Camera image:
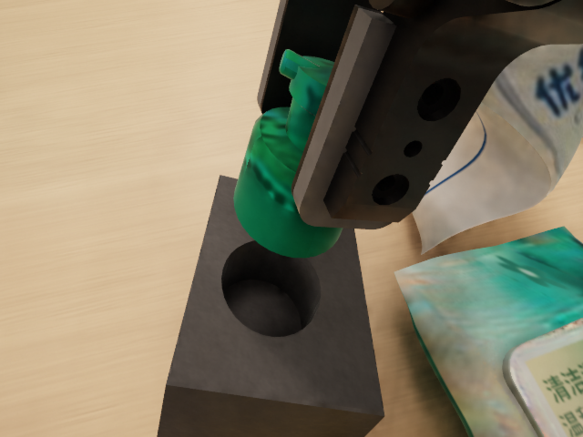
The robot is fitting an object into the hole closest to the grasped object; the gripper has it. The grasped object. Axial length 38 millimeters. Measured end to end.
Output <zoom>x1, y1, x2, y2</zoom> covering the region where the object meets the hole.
<zoom>110, 120, 380, 390</zoom>
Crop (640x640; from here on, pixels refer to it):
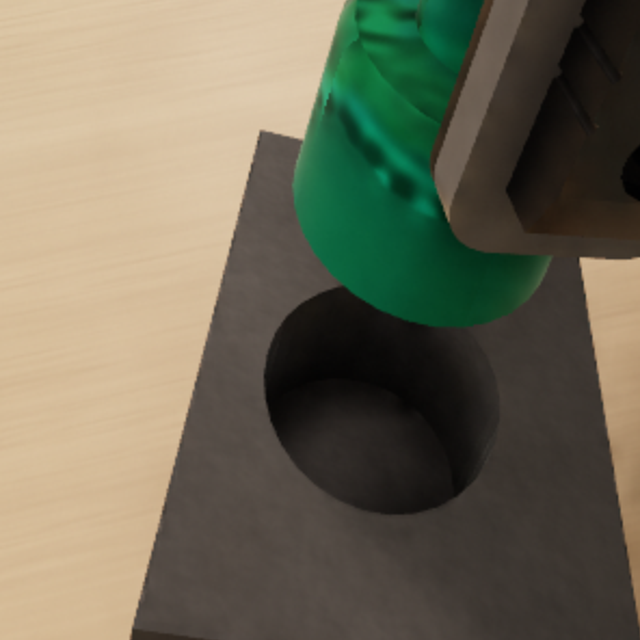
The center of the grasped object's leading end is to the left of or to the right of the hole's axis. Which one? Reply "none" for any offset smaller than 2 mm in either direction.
Left
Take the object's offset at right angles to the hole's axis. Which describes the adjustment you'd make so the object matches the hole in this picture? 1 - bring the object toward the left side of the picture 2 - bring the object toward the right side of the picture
2
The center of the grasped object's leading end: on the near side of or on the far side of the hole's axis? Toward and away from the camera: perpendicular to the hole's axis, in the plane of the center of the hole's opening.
Near side
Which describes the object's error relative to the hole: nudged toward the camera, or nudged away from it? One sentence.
It's nudged toward the camera.
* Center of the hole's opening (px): (385, 387)
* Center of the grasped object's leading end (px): (425, 209)
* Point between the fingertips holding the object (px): (504, 44)
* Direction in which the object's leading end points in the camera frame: [-0.27, 0.73, 0.62]
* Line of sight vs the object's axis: 52.7°
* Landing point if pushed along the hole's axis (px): (358, 394)
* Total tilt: 0.5°
